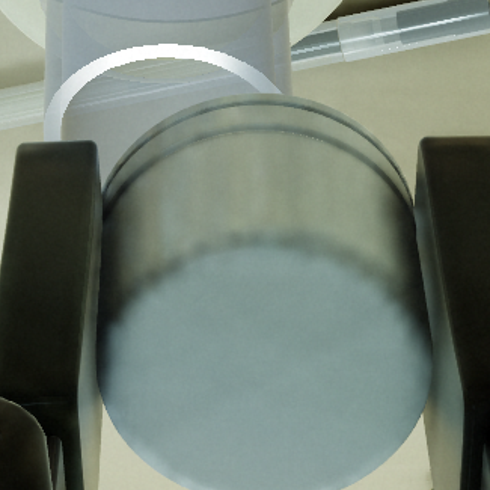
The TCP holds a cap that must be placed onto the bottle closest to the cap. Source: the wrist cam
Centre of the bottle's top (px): (170, 138)
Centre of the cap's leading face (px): (252, 232)
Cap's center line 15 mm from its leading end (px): (255, 317)
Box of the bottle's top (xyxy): [44, 44, 297, 221]
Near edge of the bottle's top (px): (166, 43)
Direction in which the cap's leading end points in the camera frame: [0.04, -0.49, 0.87]
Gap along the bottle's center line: 6.9 mm
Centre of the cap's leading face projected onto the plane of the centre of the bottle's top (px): (251, 181)

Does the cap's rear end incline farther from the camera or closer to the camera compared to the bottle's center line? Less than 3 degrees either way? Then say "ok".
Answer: Closer

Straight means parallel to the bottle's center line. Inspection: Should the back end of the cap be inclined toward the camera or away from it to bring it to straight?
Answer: The back end should be inclined 18° away from the camera.

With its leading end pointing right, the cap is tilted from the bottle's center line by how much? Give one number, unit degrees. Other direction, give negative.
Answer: 0

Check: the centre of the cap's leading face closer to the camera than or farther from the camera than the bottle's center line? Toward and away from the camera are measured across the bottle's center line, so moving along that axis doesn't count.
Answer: Farther

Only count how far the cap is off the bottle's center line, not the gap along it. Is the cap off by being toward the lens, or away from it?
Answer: Away from the lens, 6.3 mm.
